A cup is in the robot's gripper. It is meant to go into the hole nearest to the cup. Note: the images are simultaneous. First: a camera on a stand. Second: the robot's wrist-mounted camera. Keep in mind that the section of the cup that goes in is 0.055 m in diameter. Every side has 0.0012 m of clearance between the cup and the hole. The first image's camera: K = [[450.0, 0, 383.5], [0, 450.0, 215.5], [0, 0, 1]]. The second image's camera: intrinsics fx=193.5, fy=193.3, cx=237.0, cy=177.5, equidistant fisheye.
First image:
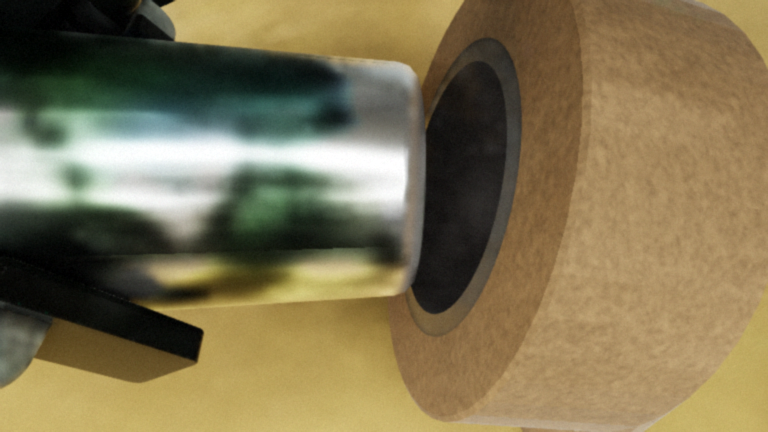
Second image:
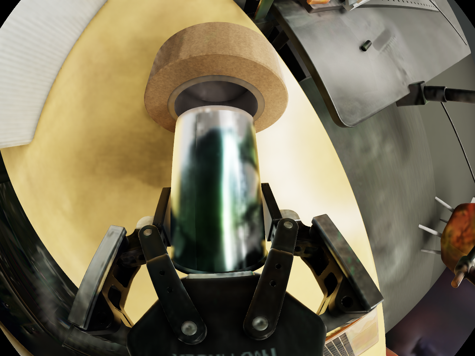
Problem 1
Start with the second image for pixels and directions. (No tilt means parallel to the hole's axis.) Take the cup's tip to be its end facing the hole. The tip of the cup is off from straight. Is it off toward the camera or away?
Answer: toward
